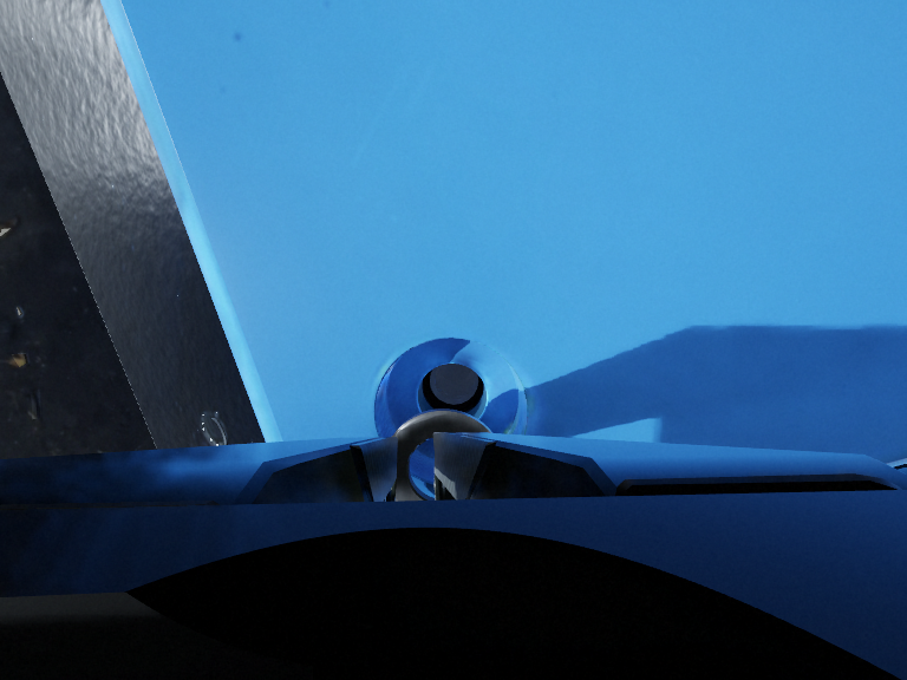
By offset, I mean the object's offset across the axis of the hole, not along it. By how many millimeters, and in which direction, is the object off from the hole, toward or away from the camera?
12 mm away from the camera
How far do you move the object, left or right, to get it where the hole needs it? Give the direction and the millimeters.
1 mm right
